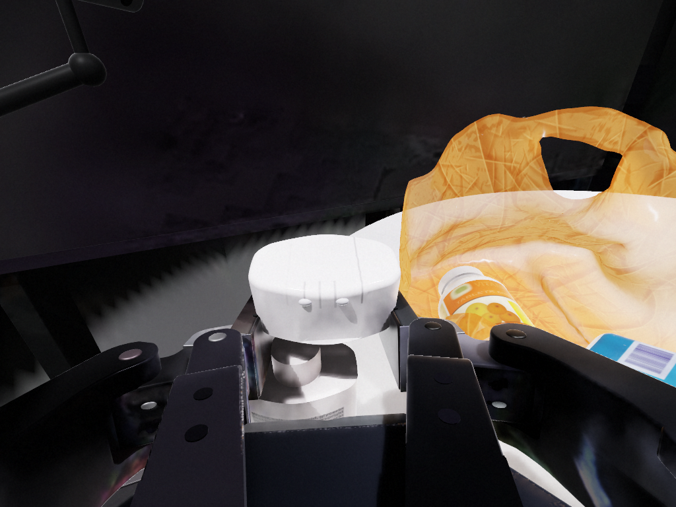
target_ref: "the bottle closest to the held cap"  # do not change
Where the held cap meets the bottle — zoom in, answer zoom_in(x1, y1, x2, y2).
zoom_in(190, 190, 420, 420)
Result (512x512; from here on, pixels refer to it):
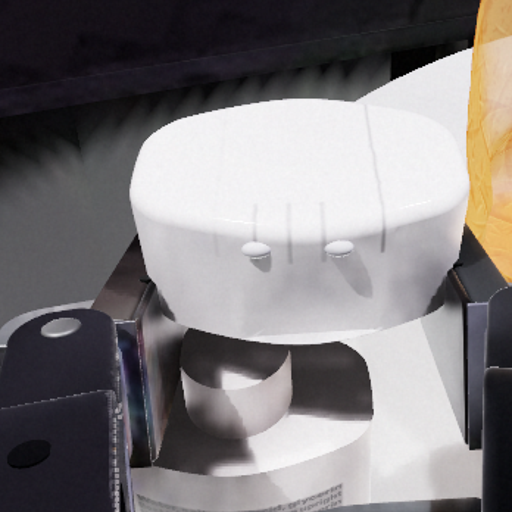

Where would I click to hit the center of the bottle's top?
[234, 345]

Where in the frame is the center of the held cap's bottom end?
[303, 264]

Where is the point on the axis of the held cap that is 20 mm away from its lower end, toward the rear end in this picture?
[301, 161]

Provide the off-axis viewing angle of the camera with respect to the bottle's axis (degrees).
44°

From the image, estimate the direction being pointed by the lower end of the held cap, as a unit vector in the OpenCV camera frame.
[0.00, 0.81, 0.58]

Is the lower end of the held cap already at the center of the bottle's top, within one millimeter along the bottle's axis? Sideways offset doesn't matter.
No

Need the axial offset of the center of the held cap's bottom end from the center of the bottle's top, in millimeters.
15 mm

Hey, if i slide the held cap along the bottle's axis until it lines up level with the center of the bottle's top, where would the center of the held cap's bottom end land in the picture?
[306, 333]

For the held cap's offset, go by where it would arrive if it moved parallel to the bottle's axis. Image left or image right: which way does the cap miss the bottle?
Image right

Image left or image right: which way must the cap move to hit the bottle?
Image left

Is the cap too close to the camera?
No.

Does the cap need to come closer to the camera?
Yes.

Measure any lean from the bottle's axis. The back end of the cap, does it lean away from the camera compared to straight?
No

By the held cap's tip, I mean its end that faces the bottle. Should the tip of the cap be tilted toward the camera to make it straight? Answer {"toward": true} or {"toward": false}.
{"toward": true}
